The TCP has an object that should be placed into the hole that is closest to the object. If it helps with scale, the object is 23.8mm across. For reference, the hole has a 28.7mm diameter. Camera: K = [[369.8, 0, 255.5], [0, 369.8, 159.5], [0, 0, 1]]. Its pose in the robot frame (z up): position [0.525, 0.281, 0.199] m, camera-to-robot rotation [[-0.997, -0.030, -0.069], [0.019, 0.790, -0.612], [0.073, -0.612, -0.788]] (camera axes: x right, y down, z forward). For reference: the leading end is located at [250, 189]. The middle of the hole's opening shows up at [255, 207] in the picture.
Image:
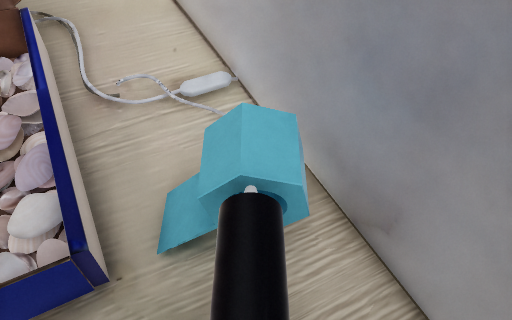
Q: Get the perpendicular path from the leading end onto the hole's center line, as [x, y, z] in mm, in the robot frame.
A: [-3.2, 0.1, -19.9]

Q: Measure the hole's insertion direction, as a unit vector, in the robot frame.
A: [-0.02, -1.00, 0.00]

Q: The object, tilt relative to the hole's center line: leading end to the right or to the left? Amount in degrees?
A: 0 degrees
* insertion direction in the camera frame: [0.00, -0.79, 0.61]
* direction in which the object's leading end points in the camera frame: [0.00, -0.70, 0.72]

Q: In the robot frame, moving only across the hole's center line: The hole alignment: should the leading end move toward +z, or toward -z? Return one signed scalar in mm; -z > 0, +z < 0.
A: +20

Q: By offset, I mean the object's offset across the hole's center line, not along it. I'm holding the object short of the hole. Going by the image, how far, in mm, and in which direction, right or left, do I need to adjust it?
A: 2 mm, right

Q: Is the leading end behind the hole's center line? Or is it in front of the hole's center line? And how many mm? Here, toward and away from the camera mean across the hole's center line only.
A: in front, 20 mm

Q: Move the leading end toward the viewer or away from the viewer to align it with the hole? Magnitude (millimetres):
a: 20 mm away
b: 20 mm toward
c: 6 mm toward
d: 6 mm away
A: a
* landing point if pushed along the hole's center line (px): [250, 182]
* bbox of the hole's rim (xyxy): [223, 190, 287, 223]

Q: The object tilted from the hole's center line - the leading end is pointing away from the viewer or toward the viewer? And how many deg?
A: away, 8 degrees

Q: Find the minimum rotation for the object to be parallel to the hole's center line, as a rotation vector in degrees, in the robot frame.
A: [-8, 0, 0]

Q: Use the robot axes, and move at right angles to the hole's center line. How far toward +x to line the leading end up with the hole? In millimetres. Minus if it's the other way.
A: -3
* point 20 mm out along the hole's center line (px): [255, 249]
